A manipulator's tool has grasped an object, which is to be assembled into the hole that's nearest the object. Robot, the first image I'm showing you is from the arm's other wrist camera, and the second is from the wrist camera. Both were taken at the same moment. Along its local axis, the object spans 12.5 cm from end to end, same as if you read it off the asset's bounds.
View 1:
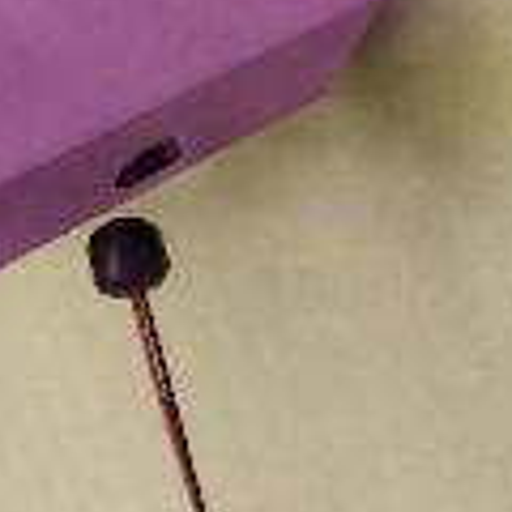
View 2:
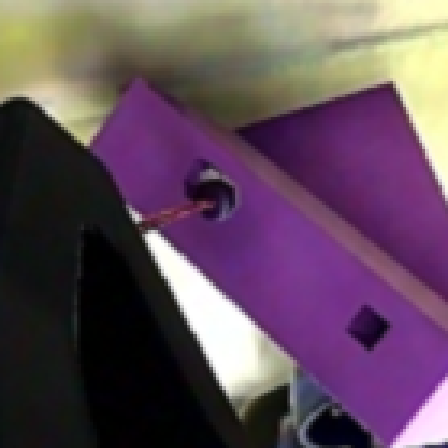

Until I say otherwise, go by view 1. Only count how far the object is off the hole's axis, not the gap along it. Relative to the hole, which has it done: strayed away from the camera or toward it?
toward

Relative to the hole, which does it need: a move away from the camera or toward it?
away

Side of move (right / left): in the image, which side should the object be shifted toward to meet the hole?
Right

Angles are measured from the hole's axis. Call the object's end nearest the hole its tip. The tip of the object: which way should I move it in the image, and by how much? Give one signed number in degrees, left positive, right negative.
15°

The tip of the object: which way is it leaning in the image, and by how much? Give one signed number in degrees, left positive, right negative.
-15°

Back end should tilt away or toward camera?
away

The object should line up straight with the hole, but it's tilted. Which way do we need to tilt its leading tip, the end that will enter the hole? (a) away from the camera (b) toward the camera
b

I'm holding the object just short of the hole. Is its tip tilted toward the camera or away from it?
Away from the camera.
